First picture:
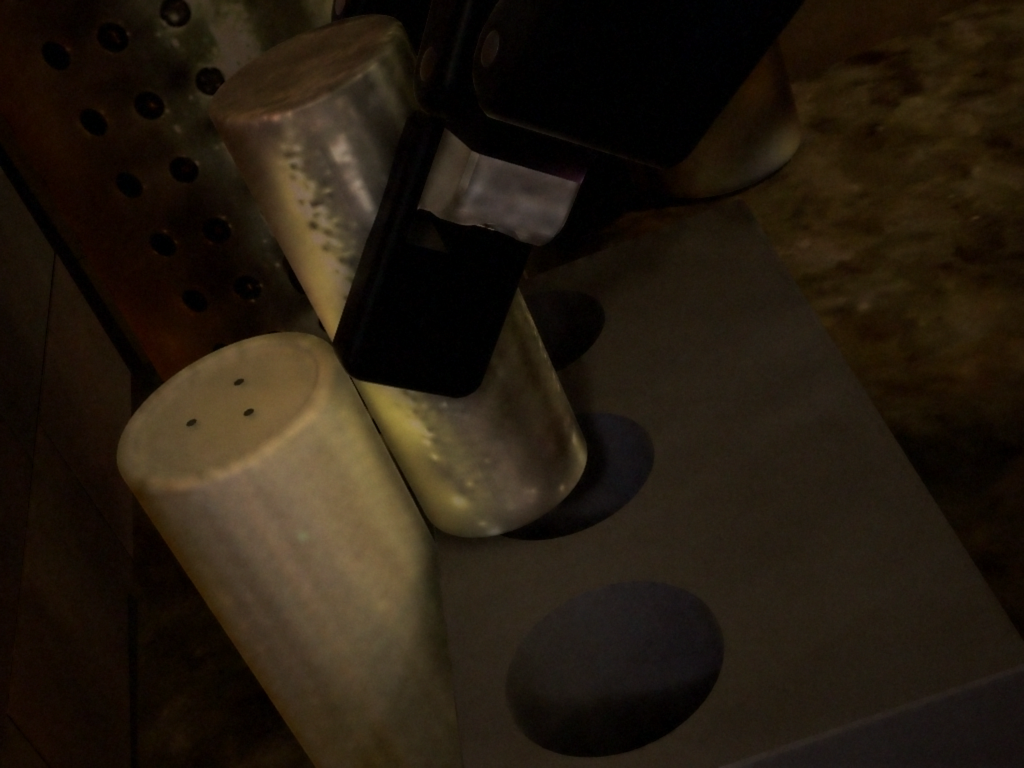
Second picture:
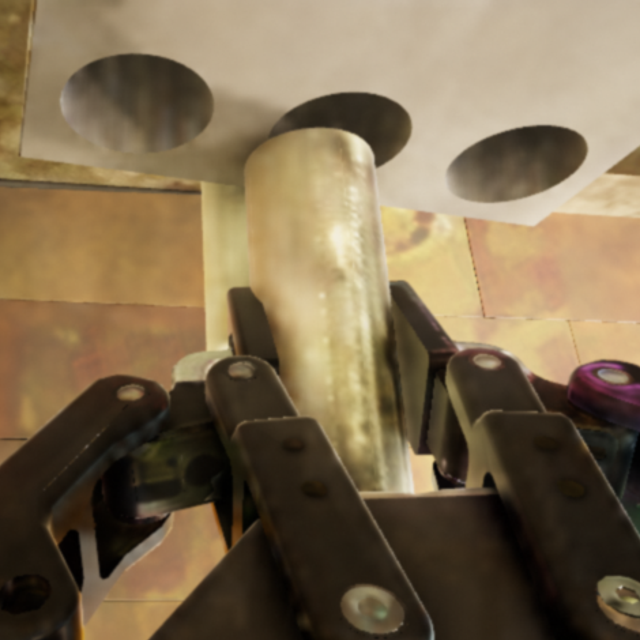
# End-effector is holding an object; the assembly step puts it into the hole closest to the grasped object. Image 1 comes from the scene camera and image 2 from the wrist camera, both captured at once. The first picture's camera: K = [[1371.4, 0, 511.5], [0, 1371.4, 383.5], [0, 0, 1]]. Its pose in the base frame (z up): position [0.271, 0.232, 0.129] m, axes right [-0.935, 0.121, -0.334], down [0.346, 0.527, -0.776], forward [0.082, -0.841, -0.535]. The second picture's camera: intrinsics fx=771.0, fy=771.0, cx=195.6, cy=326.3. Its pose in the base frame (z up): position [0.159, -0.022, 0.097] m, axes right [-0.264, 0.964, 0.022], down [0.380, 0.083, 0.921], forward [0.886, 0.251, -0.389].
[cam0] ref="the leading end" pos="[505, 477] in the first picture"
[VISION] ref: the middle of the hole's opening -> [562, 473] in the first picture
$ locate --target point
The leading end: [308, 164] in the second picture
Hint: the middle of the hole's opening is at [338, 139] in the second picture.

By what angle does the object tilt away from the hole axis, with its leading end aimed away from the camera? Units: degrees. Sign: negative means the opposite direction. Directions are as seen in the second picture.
-1
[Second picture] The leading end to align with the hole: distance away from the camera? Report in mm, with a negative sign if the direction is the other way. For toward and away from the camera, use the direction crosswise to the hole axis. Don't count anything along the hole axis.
-6.9
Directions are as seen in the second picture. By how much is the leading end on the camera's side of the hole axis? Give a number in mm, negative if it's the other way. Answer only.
-6.9
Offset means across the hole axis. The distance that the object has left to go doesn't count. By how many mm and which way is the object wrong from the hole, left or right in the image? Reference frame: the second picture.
7.4 mm left
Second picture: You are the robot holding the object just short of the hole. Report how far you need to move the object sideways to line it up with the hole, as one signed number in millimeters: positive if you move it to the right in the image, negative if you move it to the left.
+7.4 mm
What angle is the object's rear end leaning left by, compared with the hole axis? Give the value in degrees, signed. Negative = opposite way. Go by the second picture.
0
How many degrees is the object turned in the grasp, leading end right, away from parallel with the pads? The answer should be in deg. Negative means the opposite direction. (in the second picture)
+1
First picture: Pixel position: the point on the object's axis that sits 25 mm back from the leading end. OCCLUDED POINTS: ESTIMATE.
[449, 363]
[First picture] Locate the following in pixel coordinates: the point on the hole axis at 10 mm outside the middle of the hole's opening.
[543, 428]
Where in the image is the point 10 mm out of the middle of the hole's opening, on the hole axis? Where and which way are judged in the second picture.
[342, 177]
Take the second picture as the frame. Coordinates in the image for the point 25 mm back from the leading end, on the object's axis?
[316, 261]
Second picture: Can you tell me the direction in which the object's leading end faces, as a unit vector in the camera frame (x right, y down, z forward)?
[-0.02, -0.93, 0.37]
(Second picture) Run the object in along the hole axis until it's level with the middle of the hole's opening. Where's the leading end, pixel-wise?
[307, 161]
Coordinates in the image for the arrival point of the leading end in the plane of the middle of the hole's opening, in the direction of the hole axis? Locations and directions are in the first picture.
[507, 480]
